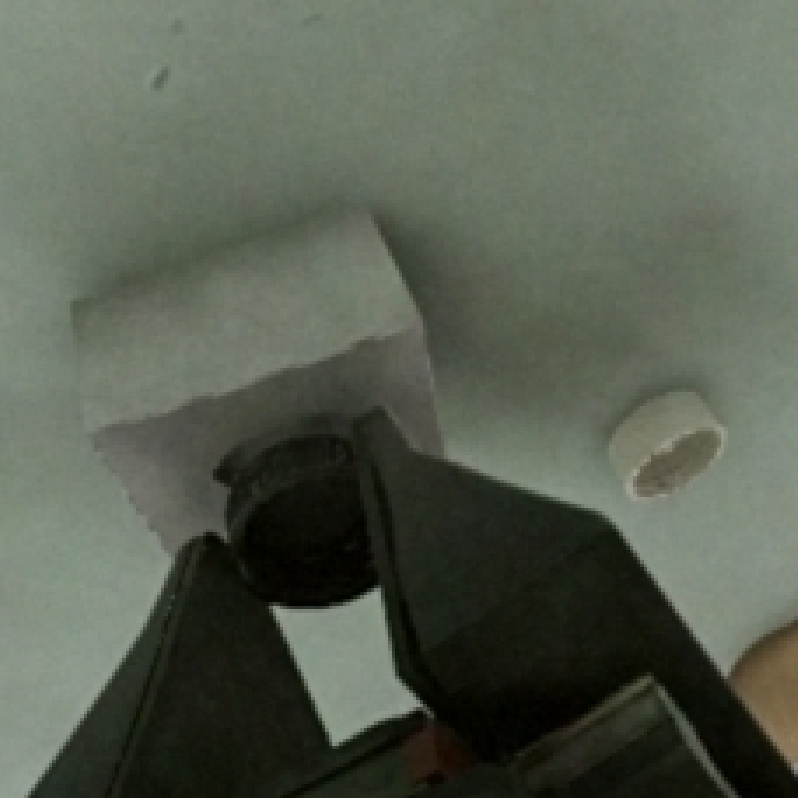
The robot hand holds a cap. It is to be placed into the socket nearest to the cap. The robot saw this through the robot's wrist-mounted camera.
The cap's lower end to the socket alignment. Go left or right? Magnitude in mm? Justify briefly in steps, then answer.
Leading end at (309, 498), socket at (301, 473)
Gap along the axis ≈ 5.5 mm
Pushed straight in, it lands at (301, 473)
Its miss has a component of 0.5 px right
Scale that way ≈ 5.75 px/mm
Offset = 0.5 / 5.75 = 0.1 mm
=> 0.1 mm left

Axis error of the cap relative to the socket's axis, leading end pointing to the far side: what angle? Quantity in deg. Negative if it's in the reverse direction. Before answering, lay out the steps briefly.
If it were straight, the cap would be seen about 58° from end-on
It's seen about 39° from end-on
Its tail end leans 58 - 39 = 19° to the near side, so its leading end points to the far side
=> +19

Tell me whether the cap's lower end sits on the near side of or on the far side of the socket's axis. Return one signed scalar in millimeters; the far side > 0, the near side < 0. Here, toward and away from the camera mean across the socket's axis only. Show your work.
Leading end at (309, 498), socket at (301, 473)
Gap along the axis ≈ 5.5 mm
Pushed straight in, it lands at (301, 473)
Its miss has a component of 0.7 px to the far side
Scale that way ≈ 3.13 px/mm
Offset = 0.7 / 3.13 = 0.2 mm
=> +0.2

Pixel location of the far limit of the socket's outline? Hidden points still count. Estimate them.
(315, 517)

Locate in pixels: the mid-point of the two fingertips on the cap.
(331, 533)

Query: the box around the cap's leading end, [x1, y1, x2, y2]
[225, 429, 392, 561]

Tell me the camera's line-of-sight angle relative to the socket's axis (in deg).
56

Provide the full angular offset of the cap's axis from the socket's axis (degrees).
19

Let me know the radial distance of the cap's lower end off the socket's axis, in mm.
0.2
